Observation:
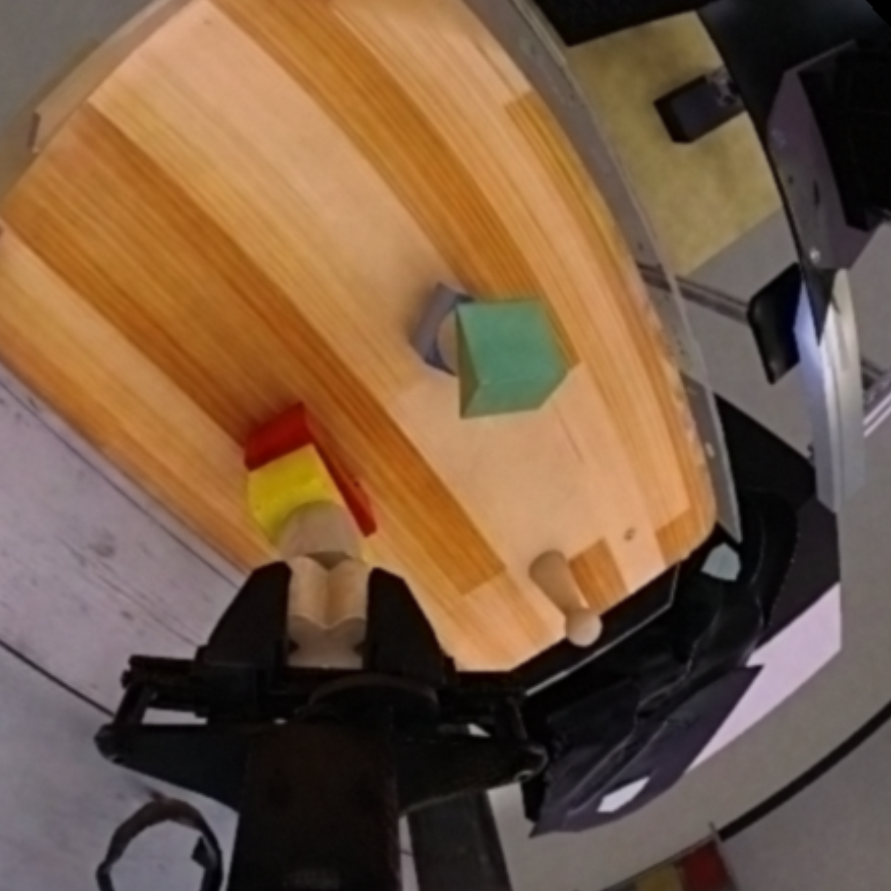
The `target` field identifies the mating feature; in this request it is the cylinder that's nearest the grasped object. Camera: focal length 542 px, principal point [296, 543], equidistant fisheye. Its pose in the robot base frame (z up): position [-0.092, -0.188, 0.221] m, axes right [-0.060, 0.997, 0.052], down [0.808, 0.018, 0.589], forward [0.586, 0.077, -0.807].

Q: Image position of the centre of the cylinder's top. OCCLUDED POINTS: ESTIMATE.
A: [325, 585]

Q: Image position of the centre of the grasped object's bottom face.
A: [327, 589]

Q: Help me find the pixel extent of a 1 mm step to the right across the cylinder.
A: 3.1

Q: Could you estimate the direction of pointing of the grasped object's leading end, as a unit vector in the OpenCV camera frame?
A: [0.07, -0.60, 0.80]

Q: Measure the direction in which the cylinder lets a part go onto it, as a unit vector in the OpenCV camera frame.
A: [-0.05, -0.59, 0.81]

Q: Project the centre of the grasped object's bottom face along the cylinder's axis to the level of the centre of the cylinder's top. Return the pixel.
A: [326, 581]

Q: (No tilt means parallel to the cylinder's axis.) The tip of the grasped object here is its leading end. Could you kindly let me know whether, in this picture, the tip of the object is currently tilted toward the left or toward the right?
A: The tip is tilted toward the right.

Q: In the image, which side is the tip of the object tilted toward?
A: Right

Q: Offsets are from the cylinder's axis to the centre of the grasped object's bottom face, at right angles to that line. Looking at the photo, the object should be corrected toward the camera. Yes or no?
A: No

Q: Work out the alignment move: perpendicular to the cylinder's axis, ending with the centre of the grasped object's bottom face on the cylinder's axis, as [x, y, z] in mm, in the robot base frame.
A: [1.6, -0.2, 0.0]

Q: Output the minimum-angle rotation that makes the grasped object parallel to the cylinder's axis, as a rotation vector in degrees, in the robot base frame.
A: [-7, -1, 0]

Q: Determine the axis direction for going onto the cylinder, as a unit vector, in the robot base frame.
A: [0.00, 0.00, -1.00]

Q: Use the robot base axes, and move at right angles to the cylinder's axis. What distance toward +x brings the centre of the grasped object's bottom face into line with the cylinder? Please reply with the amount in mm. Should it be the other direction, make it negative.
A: +2

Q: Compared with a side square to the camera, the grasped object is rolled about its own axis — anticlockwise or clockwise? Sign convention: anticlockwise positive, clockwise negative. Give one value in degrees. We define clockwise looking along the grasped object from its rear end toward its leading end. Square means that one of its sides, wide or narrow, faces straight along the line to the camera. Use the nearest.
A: 0
